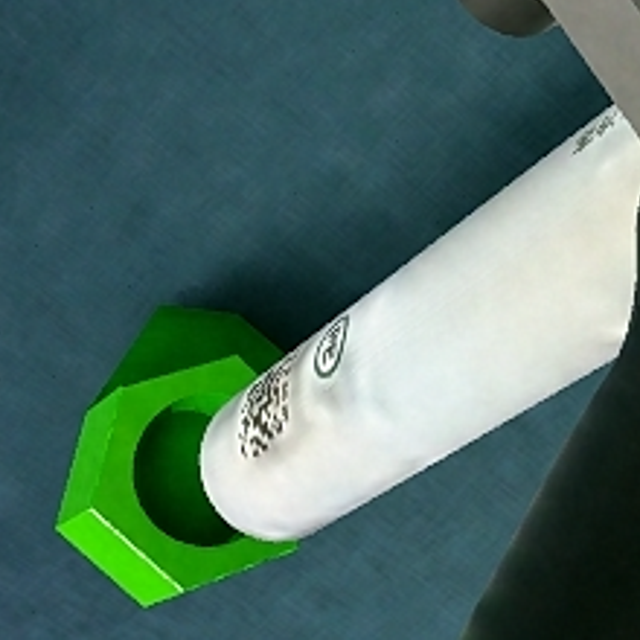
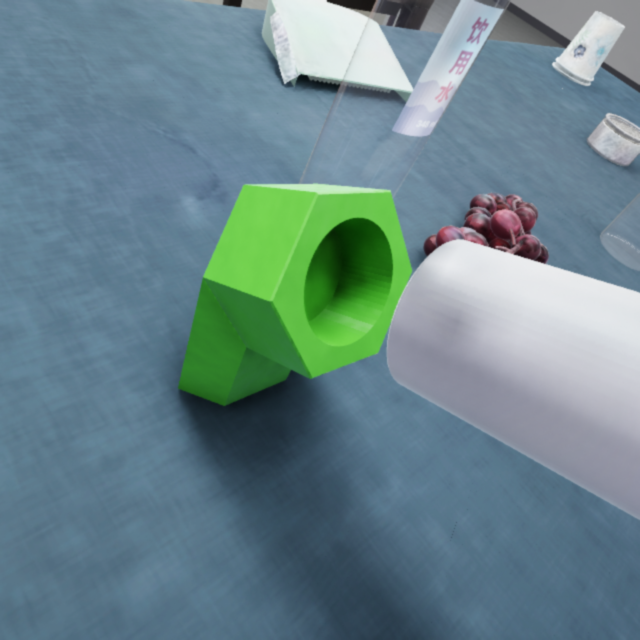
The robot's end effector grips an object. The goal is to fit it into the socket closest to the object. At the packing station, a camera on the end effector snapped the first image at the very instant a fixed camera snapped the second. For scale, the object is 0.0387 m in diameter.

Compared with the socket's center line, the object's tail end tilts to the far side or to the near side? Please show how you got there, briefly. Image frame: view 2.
If it were straight, the object would be seen about 60° from end-on
It's seen about 64° from end-on
Its tail end leans 64 - 60 = 4° to the far side, so its leading end points to the near side
Answer: Far side
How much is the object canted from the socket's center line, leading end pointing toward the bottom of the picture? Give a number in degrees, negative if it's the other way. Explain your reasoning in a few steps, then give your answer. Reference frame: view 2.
Leading end at [434, 314]
30 mm back along its center line: [554, 366]
If it were straight, that would be at [558, 350]
The difference has a component of 16.7 px toward the bottom of the picture
At about 4.8 px/mm, that's 16.7 / 4.8 = 3.5 mm
Its tail end leans asin(3.5 / 30) = 7° that way, so its leading end points toward the top of the picture
Answer: -7
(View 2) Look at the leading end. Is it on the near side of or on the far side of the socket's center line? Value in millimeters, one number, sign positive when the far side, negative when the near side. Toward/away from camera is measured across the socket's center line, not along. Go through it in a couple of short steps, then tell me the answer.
View 2: leading end at [434, 314], socket at [352, 283]
View 1: leading end at [275, 464], socket at [211, 468]
Let g be the gap along the axis, d the offset away from view 2's camera, and s the offset downward in view 2
s ≈ 2.0 mm
In view 2 it looks 21.7 mm out along the axis: 0.76 g + 0.64 d - 0.01 s = 21.7
In view 1 it looks 6.6 mm across the axis (down is positive): -1.0 d - 0.01 s = 6.6
Solving: g = 34.2 mm, d = -6.6 mm
Answer: -6.6
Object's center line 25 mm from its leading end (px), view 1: [320, 434]
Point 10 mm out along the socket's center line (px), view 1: [223, 461]
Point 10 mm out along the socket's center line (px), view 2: [377, 290]
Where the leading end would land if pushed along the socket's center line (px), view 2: [336, 286]
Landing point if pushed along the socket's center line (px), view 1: [229, 486]
